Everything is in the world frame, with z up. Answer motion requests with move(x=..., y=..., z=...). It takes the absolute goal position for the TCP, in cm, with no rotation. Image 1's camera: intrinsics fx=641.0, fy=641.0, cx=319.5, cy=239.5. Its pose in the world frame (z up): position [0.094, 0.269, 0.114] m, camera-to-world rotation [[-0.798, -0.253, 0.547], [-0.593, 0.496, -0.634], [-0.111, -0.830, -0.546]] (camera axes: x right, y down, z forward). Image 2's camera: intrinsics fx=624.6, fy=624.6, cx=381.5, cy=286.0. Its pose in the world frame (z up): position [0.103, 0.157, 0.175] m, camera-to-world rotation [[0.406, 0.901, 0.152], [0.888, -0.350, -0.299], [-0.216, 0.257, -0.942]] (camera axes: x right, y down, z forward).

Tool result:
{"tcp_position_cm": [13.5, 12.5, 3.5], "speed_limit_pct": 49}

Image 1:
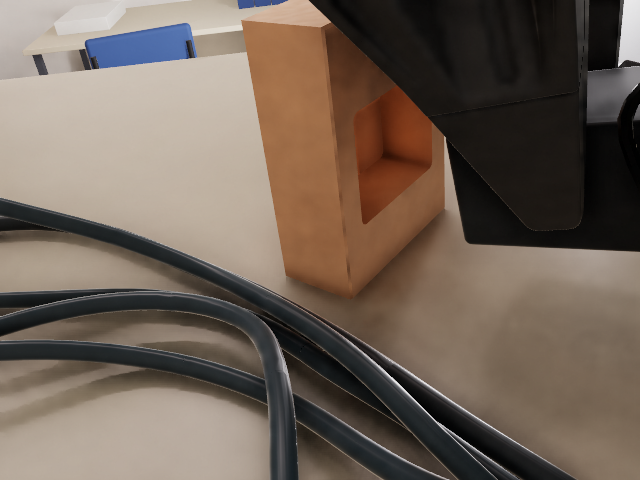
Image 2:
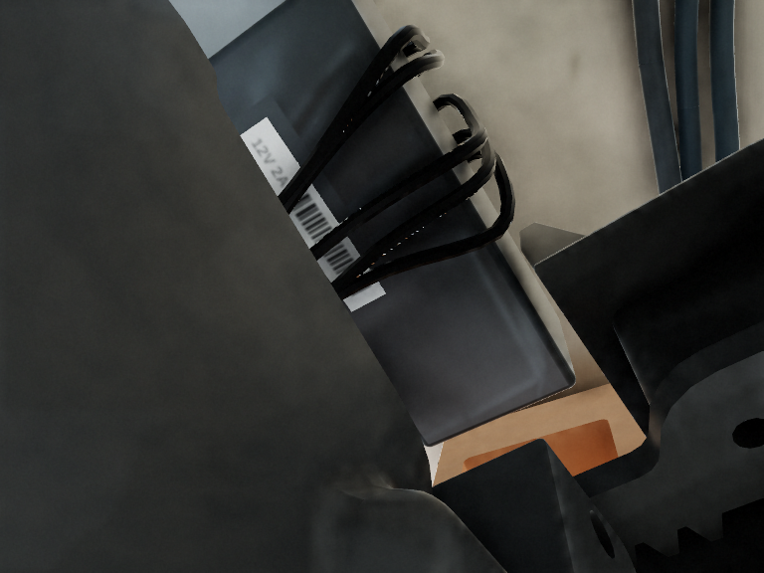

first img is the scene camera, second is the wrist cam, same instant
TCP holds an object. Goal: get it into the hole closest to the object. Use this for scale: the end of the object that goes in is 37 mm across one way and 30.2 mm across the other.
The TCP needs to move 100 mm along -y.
move(x=13.5, y=2.5, z=3.5)

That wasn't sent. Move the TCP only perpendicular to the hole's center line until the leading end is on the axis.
move(x=13.5, y=12.5, z=3.5)
